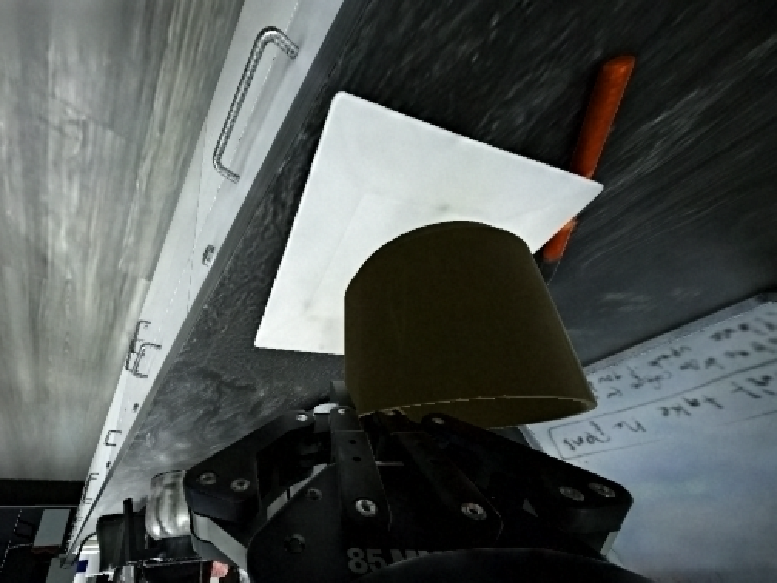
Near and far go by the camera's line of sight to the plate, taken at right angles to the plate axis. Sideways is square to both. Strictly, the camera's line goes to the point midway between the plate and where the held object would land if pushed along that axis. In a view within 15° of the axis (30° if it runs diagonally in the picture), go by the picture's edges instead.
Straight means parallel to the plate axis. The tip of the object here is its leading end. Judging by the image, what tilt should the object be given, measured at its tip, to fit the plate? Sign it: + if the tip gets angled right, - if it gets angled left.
-13°
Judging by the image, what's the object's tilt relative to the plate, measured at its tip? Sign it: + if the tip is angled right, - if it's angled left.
13°
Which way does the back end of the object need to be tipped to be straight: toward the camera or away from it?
The back end needs to be tipped toward the camera.
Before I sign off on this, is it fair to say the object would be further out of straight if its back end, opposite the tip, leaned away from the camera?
Yes
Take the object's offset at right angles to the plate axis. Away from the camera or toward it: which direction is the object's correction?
Away from the camera.
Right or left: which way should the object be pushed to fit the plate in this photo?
It should be pushed to the left.
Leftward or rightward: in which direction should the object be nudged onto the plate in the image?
Leftward
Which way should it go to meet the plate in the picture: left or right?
Left
